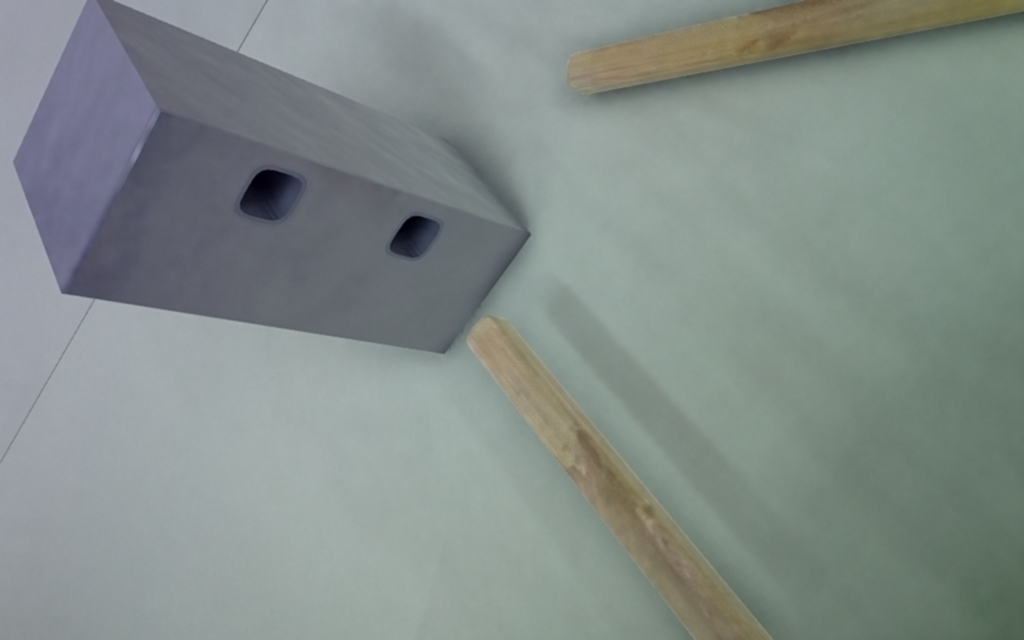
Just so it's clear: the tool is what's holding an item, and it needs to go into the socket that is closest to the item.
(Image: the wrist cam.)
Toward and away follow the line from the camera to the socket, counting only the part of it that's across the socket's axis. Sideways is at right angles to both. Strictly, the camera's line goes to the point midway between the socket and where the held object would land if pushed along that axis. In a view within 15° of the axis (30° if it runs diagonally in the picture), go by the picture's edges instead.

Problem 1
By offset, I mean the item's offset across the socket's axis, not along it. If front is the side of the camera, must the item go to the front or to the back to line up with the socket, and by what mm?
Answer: To the front, 5 mm.

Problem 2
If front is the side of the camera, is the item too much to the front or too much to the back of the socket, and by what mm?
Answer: Too much to the back, 5 mm.
